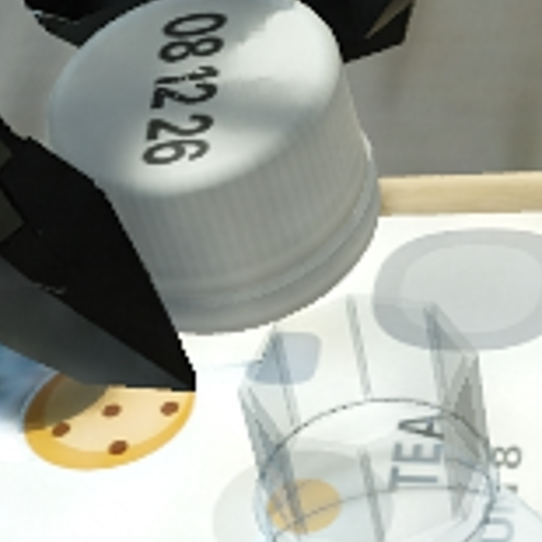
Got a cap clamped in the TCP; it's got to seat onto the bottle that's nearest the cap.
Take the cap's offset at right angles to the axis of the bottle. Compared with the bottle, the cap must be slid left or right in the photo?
Right
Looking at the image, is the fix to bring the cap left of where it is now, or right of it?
The fix is to bring it right.
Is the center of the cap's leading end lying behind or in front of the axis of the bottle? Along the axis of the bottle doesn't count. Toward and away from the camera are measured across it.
behind
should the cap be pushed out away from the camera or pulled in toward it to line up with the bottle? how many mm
pulled in toward the camera, 6.9 mm
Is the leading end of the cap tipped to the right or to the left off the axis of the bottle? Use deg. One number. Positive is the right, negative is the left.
3
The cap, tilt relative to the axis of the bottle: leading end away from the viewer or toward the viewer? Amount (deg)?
away, 6 degrees
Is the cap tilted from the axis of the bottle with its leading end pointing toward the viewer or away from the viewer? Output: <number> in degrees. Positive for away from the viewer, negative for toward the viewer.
6
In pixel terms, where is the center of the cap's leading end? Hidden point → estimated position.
(235, 228)
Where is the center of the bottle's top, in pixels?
(355, 370)
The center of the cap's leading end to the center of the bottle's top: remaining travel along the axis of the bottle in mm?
17.7 mm
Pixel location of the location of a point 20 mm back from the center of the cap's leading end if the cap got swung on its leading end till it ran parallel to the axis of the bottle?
(197, 70)
